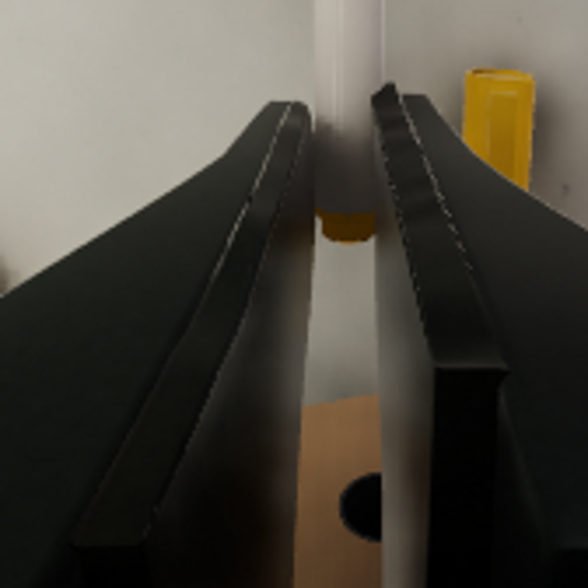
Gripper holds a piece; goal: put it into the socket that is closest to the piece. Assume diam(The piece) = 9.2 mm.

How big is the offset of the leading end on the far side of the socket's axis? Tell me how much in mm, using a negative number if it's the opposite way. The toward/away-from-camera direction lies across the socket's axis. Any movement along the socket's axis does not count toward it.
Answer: 8.2
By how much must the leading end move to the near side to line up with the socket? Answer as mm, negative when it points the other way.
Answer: 8.2
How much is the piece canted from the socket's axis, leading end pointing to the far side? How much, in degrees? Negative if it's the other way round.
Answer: -11
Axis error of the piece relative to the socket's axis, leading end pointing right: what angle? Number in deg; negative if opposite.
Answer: -1
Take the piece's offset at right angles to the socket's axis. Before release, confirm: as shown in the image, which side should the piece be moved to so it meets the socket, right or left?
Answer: Right
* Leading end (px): (349, 235)
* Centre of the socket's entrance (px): (380, 505)
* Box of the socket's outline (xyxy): [343, 475, 417, 538]
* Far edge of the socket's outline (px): (379, 475)
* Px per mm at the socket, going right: 7.6
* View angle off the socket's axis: 45 degrees
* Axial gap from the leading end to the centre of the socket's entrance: 34.6 mm
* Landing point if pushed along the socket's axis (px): (353, 457)
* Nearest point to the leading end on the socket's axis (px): (377, 270)
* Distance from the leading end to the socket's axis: 9.0 mm
